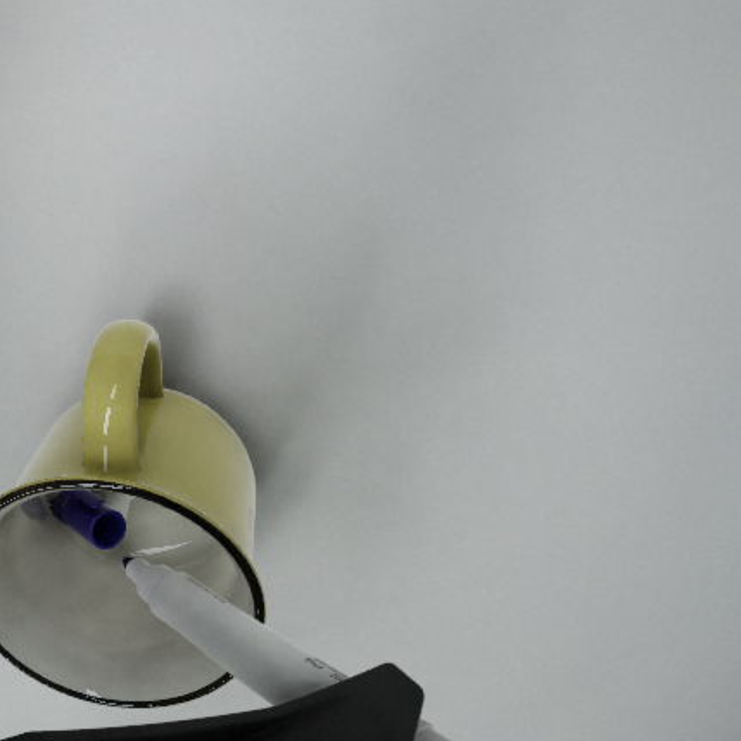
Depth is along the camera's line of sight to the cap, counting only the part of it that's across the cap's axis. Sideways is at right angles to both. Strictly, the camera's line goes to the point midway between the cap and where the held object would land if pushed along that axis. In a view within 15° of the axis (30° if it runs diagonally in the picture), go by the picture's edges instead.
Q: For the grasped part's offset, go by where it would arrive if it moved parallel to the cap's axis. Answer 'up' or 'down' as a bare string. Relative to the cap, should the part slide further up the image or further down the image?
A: up
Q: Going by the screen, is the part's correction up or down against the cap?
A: The correction is up on the screen.
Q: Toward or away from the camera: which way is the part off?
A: Toward the camera
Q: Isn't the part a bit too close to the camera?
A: Yes
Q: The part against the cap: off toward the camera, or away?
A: toward the camera
